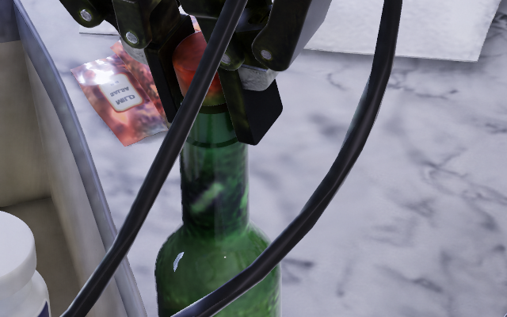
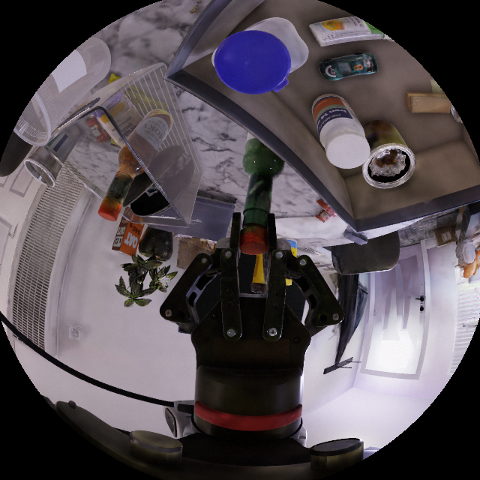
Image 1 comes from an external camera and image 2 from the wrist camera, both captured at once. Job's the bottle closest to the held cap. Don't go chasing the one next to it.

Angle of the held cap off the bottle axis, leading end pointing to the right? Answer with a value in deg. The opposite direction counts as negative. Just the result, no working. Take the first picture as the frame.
+11
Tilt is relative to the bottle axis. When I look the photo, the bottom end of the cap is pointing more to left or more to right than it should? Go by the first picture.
right
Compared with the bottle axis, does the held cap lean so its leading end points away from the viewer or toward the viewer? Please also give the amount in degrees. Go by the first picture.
4° away
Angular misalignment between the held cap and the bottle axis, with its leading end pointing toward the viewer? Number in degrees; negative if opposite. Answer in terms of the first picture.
-4
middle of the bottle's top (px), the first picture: [211, 95]
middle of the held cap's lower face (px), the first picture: [216, 82]
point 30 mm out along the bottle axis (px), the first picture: [209, 24]
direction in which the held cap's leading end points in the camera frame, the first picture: [0.21, 0.73, 0.65]
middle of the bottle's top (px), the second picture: [254, 228]
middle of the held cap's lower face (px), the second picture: [253, 233]
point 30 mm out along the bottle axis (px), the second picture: [249, 261]
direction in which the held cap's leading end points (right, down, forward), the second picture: [0.04, -0.87, 0.50]
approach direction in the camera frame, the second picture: [0.16, -0.93, 0.34]
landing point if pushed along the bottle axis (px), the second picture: [254, 229]
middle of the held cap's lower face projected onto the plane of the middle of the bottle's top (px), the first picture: [216, 92]
